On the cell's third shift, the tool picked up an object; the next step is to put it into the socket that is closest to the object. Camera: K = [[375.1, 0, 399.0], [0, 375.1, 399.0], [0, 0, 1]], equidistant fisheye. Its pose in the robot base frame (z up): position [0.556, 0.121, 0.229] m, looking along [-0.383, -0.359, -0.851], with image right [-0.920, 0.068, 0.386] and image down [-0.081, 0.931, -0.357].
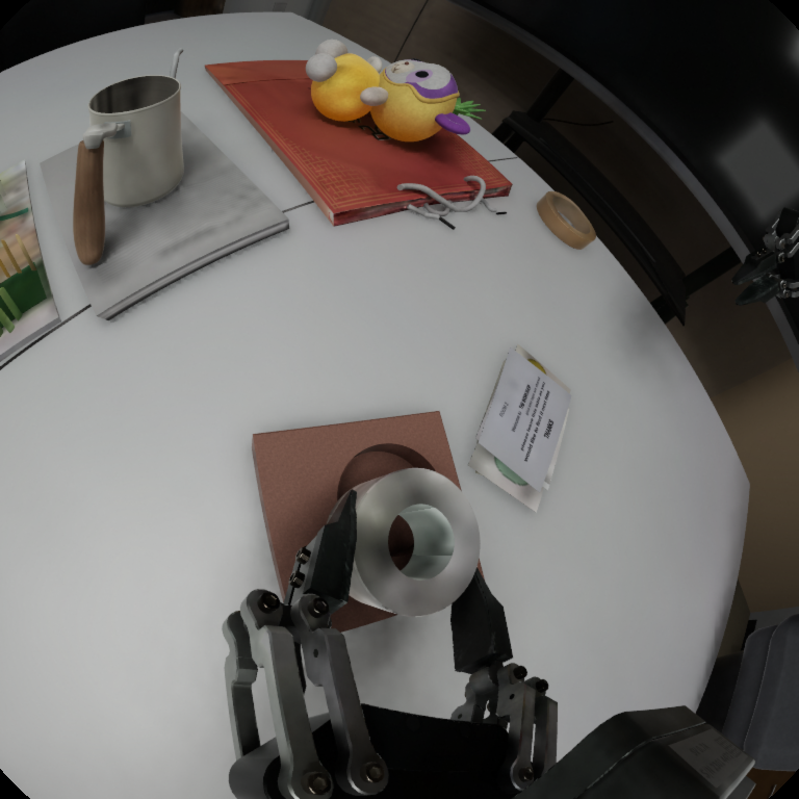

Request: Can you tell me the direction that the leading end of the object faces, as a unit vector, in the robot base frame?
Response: [0.12, -0.01, -0.99]
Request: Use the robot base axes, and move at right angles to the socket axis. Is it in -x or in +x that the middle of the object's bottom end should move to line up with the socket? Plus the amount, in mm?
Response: -x, 16 mm
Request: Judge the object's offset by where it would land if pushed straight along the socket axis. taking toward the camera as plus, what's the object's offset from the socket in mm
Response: +19 mm
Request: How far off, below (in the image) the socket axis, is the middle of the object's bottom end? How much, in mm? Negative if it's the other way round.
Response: 22
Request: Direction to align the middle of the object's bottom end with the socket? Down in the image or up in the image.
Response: Up
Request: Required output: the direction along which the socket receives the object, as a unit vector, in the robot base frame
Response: [0.00, 0.00, -1.00]
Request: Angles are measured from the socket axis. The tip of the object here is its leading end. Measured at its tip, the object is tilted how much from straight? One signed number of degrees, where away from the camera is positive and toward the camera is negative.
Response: -7°
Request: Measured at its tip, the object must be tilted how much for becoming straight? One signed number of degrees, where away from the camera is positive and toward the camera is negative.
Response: +7°
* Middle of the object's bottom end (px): (385, 543)
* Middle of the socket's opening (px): (393, 498)
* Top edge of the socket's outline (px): (383, 443)
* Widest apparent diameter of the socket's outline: 114 px
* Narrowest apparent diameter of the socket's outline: 106 px
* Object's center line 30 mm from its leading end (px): (419, 542)
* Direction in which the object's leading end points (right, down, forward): [-0.49, 0.33, 0.80]
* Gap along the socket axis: 24 mm
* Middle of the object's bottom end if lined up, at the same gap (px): (411, 493)
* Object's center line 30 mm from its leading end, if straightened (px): (411, 542)
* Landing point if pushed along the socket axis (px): (369, 543)
